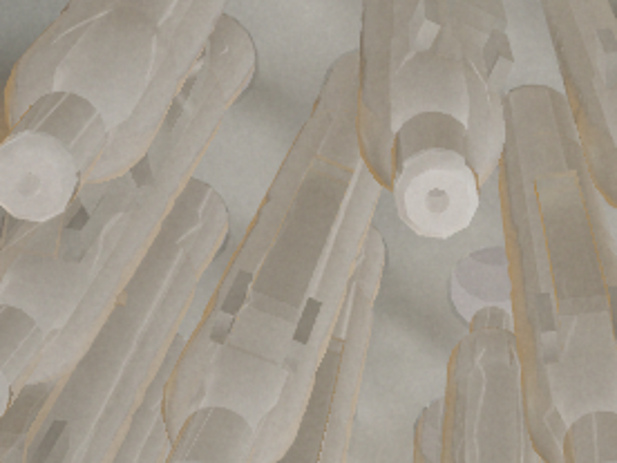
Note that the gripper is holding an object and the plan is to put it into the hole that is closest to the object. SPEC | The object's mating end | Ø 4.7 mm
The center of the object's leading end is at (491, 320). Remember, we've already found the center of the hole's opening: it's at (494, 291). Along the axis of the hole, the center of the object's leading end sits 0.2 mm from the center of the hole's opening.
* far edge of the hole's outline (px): (493, 332)
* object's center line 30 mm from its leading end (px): (491, 428)
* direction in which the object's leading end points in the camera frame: [-0.01, -0.45, 0.90]
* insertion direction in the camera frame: [0.00, -0.47, 0.88]
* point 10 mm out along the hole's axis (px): (493, 325)
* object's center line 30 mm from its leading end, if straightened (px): (489, 438)
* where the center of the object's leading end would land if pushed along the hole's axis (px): (492, 319)
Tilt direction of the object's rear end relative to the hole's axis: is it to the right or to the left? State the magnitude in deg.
0°
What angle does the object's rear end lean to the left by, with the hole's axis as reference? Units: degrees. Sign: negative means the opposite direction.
0
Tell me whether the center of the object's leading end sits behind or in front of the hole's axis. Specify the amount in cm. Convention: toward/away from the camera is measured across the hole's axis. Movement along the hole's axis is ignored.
behind, 0.34 cm
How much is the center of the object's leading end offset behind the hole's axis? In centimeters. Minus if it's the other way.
0.34
